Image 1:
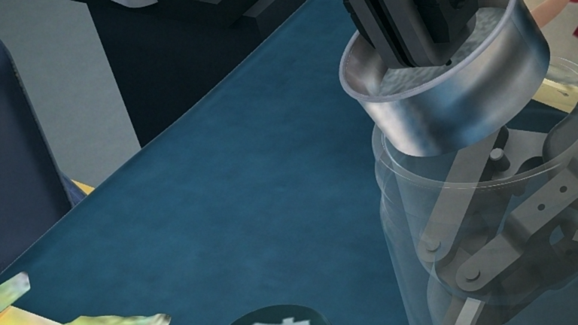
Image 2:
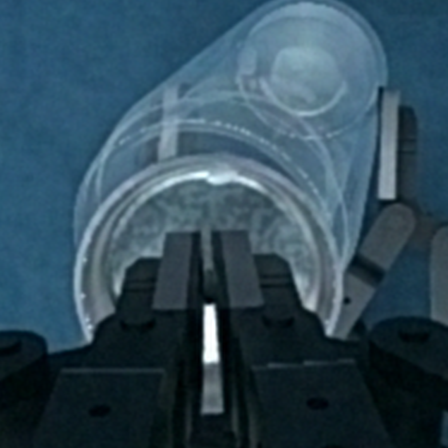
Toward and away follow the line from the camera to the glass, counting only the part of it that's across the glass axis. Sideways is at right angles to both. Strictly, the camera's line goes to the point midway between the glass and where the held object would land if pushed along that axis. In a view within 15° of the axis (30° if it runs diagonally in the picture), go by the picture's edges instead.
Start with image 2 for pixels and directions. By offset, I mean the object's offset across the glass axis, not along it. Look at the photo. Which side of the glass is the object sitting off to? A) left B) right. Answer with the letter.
B
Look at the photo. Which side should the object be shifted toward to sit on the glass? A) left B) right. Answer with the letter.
A
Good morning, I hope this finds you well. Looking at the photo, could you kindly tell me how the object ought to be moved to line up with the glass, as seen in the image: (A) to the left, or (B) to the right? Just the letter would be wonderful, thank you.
A
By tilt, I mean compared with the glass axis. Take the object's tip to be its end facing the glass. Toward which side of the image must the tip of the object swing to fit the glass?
Right
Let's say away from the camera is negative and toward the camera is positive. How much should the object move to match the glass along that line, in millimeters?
-2.7 mm
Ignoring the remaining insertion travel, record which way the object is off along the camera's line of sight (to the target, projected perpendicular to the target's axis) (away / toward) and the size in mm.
Toward, 2.7 mm
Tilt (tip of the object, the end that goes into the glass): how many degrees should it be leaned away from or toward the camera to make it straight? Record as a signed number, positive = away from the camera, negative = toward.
-17°
